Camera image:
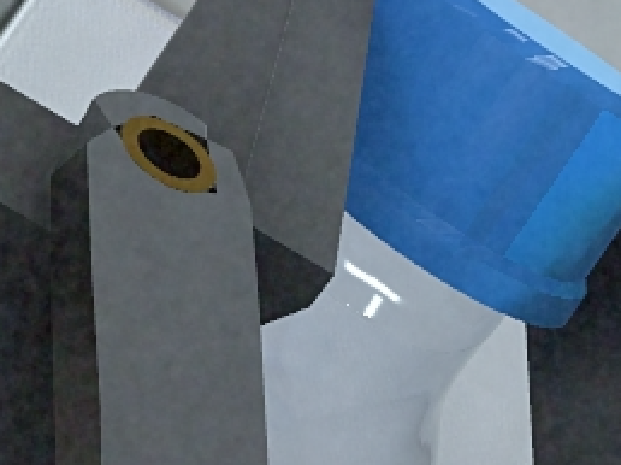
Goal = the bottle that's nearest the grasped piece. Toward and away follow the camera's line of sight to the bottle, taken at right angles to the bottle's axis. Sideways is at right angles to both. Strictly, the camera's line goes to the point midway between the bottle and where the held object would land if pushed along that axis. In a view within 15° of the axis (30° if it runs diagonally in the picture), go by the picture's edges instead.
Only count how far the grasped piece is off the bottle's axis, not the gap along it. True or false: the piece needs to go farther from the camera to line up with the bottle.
True

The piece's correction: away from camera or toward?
Away from the camera.

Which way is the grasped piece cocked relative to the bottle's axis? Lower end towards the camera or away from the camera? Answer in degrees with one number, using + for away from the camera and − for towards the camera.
-22

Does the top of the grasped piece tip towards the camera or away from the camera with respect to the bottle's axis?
away
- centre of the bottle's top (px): (399, 235)
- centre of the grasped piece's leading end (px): (420, 216)
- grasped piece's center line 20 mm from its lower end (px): (540, 40)
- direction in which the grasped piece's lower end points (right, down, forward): [-0.55, 0.83, 0.10]
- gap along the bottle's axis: 7 mm
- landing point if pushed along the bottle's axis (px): (384, 262)
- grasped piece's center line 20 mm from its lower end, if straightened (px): (539, 67)
